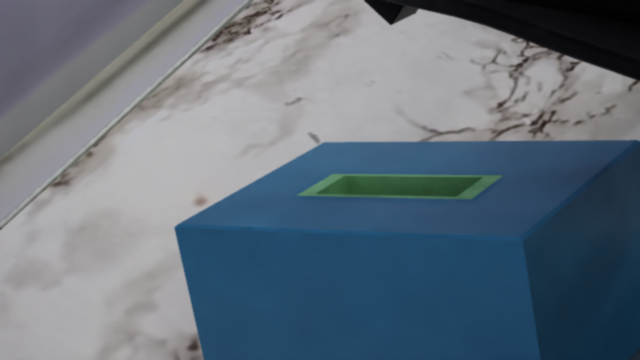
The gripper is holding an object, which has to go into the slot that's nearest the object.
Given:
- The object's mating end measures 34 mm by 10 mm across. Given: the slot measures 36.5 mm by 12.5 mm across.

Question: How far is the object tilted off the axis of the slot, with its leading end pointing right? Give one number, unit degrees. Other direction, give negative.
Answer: 1

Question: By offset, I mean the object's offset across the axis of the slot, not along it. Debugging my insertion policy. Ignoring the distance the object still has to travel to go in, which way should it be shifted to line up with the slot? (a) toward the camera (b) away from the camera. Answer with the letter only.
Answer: b

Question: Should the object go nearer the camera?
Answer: No

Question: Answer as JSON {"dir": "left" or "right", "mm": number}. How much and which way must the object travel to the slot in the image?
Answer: {"dir": "left", "mm": 7.2}

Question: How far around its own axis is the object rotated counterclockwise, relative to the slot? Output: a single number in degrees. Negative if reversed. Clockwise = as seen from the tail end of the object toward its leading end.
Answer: -2

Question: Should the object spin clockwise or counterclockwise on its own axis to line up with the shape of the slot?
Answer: Counterclockwise

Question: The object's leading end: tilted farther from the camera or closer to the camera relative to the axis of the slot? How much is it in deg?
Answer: Farther, 1°
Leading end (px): (403, 19)
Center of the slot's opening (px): (397, 185)
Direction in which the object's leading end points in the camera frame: [0.19, 0.94, 0.29]
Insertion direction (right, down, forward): [0.18, 0.94, 0.27]
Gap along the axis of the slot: 37.3 mm
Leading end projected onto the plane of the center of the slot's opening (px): (431, 186)
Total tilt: 1°
